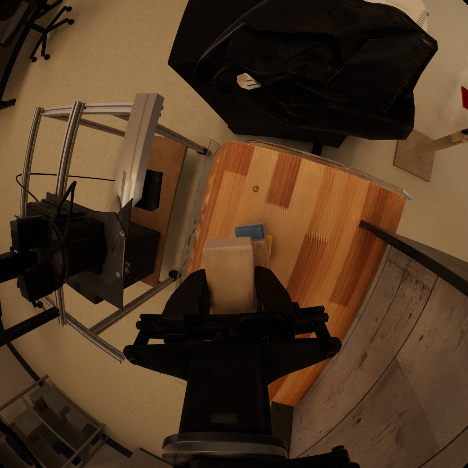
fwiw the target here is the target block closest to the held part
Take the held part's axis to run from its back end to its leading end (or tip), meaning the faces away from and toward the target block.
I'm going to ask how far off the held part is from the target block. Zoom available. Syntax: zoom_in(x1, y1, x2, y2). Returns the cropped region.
zoom_in(160, 200, 290, 330)
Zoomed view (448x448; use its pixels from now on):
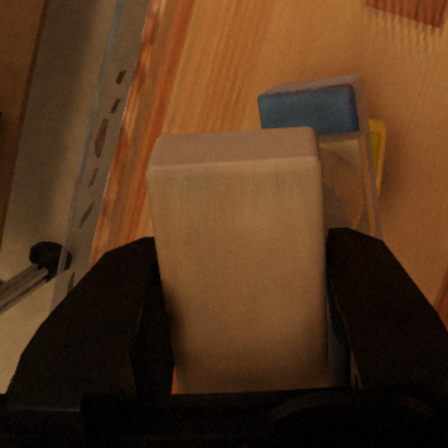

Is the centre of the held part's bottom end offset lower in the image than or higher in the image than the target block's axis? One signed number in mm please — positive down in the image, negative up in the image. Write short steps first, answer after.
Leading end at [247, 272], target block at [291, 227]
Gap along the axis ≈ 40.4 mm
Pushed straight on, it lands at [289, 216]
Its miss has a component of 10.4 px up in the image
Scale that way ≈ 3.91 px/mm
Offset = 10.4 / 3.91 = 2.7 mm
Answer: -2.7

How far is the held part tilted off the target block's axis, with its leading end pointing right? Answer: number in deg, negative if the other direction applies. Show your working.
Leading end at [247, 272]
10 mm back along its center line: [247, 302]
If it were straight, that would be at [233, 291]
The difference has a component of 12.4 px right
At about 5.29 px/mm, that's 12.4 / 5.29 = 2.3 mm
Its back end leans asin(2.3 / 10) = 13° that way, so its leading end points left
Answer: -13

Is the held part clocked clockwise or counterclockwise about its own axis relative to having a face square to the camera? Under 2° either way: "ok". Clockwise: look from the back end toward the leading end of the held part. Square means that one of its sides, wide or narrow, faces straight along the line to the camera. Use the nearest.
counterclockwise

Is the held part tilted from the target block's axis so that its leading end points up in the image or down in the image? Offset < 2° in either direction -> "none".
up

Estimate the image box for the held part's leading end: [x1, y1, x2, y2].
[154, 122, 325, 392]

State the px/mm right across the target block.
4.0

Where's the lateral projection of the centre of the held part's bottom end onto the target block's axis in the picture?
[250, 285]

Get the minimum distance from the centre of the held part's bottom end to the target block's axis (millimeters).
2.7
